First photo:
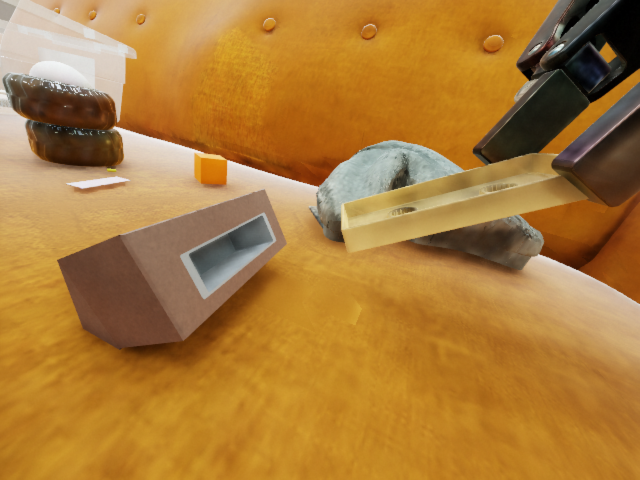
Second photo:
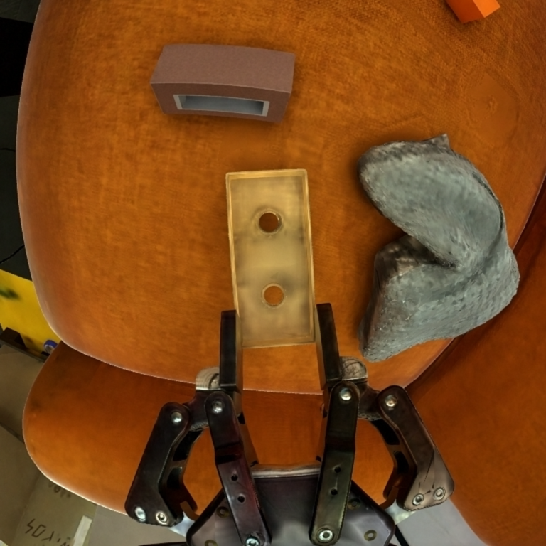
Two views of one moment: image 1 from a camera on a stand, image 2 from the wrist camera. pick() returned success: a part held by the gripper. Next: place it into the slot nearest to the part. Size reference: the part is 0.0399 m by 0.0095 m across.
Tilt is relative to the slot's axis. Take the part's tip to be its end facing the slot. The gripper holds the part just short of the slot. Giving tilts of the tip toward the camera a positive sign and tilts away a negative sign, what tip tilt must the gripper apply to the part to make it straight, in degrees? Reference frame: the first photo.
-10°

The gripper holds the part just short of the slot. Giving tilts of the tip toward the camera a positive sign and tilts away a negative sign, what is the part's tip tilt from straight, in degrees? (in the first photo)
+10°

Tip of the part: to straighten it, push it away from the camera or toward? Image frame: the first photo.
Away

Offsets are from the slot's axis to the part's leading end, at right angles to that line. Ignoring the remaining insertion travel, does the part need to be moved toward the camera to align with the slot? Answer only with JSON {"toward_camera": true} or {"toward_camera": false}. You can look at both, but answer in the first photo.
{"toward_camera": true}
